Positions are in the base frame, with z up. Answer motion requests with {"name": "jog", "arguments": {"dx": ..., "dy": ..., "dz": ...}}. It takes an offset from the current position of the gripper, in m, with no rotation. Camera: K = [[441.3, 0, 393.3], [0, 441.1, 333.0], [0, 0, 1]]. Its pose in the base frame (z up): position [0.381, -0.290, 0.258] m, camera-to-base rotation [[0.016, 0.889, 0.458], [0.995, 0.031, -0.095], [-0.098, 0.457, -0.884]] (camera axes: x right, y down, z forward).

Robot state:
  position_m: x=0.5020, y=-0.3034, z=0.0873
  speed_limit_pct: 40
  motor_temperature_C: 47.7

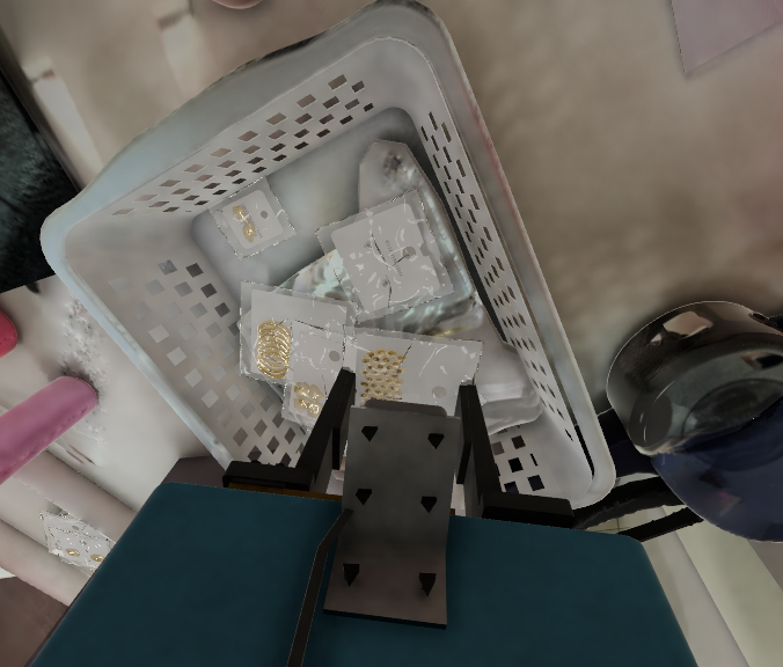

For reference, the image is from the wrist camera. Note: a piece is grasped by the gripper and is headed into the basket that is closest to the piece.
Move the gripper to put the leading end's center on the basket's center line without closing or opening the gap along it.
{"name": "jog", "arguments": {"dx": -0.0026, "dy": -0.0305, "dz": 0.0000}}
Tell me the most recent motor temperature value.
47.7 C
